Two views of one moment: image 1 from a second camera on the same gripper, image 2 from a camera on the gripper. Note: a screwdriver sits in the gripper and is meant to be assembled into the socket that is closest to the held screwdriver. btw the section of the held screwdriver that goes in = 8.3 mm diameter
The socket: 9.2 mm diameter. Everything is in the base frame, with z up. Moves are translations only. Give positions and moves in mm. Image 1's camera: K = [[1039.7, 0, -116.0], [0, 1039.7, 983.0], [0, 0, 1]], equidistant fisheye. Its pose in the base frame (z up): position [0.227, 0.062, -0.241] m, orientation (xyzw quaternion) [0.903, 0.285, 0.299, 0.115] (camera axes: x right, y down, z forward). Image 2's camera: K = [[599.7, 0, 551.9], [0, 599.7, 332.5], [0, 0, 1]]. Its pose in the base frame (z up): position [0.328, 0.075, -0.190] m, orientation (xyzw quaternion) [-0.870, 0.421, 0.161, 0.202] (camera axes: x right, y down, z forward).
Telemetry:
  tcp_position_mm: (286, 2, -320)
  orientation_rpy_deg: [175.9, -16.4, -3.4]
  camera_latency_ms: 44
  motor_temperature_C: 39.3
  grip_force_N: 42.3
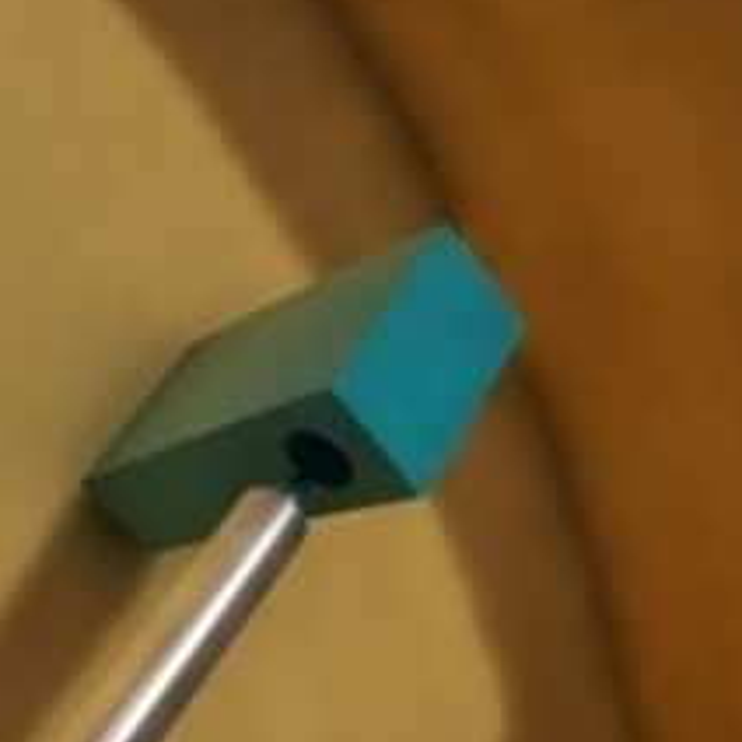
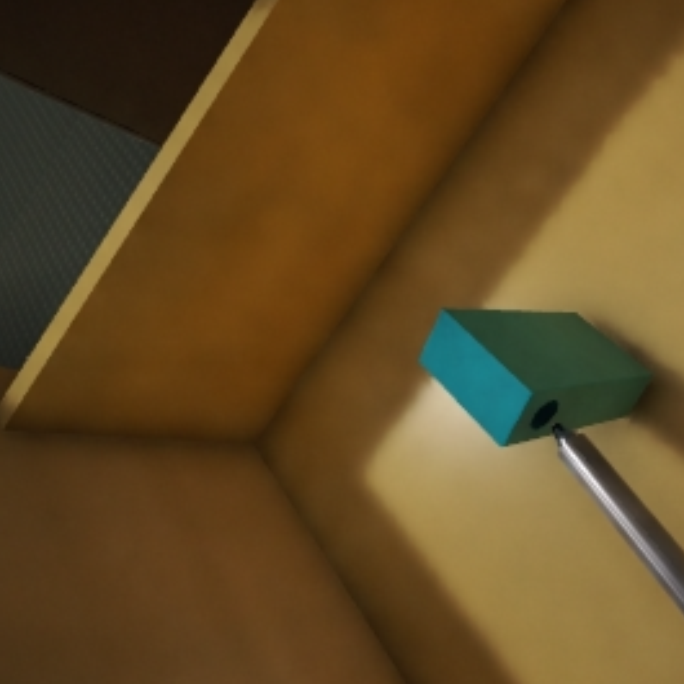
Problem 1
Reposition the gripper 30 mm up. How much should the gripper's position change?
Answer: (0, 0, 30)
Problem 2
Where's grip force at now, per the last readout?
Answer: 42.3 N
